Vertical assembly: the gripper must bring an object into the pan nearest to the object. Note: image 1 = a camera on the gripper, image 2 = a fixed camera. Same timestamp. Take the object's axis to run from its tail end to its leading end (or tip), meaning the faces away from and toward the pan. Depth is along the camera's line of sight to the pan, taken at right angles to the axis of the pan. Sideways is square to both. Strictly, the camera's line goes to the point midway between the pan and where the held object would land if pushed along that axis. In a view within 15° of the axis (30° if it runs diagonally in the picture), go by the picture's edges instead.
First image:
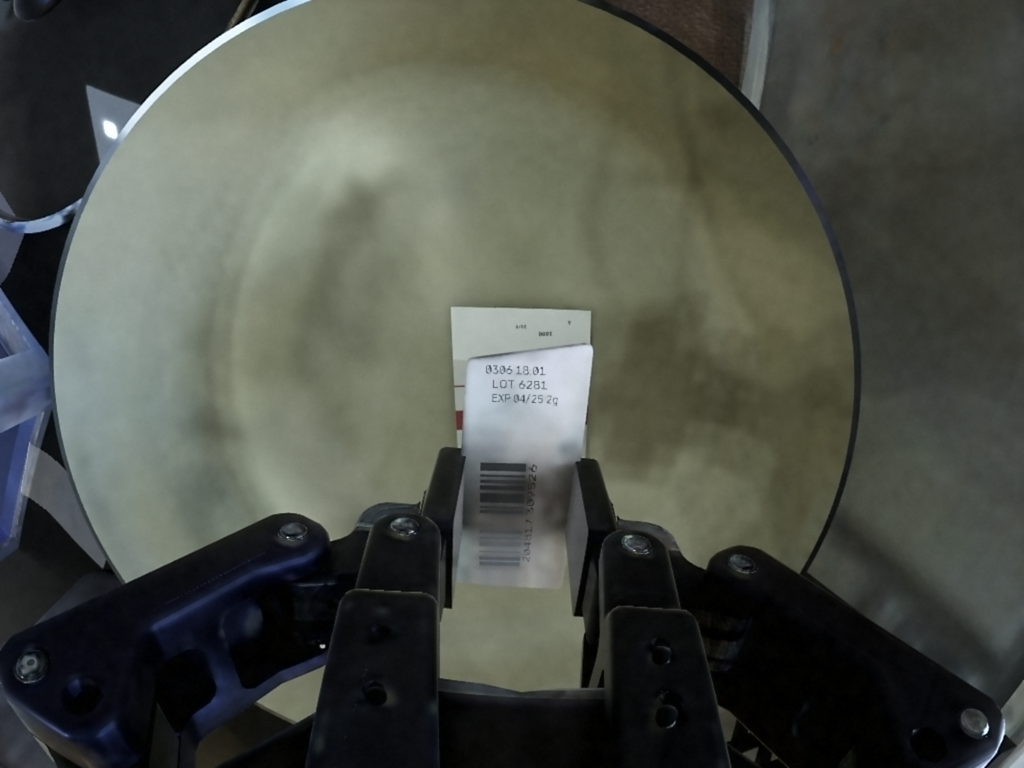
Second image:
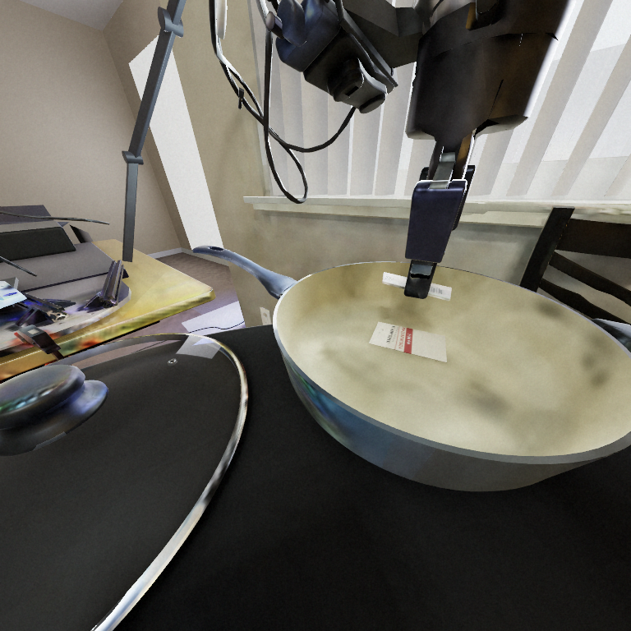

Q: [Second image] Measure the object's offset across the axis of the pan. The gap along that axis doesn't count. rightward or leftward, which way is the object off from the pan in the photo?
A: leftward
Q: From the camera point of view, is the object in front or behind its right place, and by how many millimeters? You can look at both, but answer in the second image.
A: Behind, 28 mm
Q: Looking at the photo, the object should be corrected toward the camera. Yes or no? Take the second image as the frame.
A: Yes
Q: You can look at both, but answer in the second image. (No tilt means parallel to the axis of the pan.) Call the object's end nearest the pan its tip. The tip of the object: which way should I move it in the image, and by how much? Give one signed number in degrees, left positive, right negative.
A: -5°
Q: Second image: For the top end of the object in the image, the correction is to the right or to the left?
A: left
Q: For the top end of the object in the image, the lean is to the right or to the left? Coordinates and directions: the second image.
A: right
